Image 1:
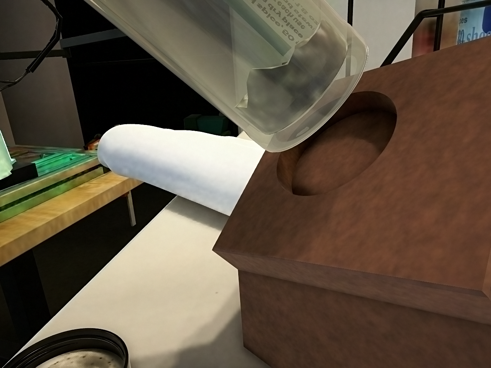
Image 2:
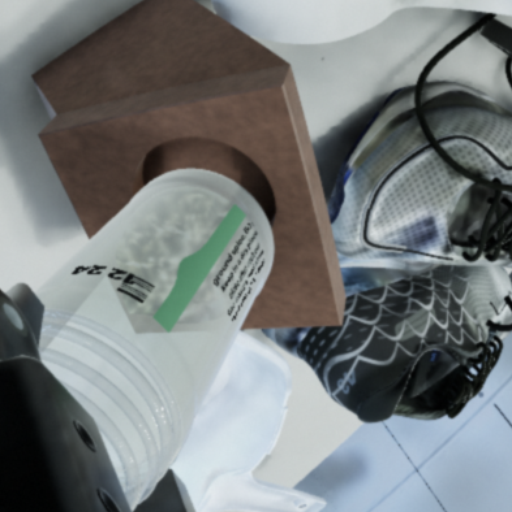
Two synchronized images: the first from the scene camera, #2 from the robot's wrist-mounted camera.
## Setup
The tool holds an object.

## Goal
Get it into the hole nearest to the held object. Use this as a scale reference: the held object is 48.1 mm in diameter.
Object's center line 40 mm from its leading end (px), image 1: (223, 15)
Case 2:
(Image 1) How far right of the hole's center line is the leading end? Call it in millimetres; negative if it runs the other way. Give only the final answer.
4
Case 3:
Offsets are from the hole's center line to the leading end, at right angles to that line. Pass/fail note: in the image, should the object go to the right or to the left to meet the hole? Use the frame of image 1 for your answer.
To the left
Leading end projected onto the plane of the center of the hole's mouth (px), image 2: (214, 207)
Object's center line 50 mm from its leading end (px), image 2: (138, 322)
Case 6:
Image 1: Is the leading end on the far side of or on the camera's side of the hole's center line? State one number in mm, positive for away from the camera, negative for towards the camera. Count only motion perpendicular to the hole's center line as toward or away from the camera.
0
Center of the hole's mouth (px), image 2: (202, 202)
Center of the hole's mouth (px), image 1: (330, 140)
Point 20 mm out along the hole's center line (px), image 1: (300, 103)
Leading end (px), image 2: (200, 238)
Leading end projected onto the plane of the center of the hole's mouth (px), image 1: (339, 133)
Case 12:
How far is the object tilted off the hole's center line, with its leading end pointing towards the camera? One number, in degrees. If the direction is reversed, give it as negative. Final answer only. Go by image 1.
8
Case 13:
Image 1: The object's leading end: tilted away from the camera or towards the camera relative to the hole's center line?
Towards
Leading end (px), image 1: (313, 98)
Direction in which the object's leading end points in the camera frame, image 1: [0.75, 0.56, 0.35]
